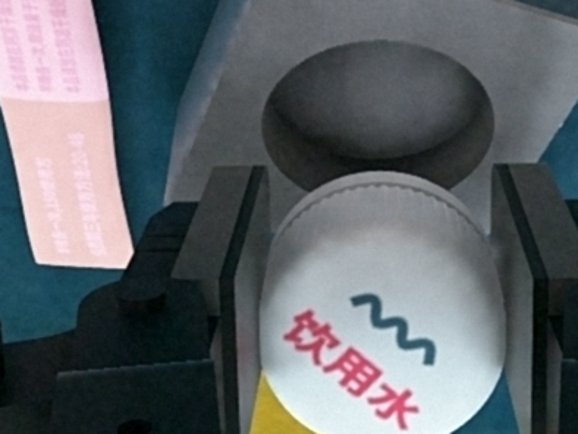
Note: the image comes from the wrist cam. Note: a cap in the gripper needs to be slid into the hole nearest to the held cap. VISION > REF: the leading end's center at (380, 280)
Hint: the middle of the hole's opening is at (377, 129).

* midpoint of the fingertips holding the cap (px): (381, 254)
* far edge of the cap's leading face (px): (383, 385)
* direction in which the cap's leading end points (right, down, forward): [0.04, -0.21, 0.98]
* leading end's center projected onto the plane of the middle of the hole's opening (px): (377, 180)
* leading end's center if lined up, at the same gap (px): (381, 228)
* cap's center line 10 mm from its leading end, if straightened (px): (382, 344)
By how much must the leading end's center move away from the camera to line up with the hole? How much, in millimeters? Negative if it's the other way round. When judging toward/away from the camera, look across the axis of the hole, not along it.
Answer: -10.3
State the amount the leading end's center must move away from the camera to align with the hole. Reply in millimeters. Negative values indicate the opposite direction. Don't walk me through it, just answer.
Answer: -10.3
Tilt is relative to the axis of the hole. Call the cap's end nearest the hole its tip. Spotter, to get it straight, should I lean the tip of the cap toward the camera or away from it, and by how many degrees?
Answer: Toward the camera, 25.7°
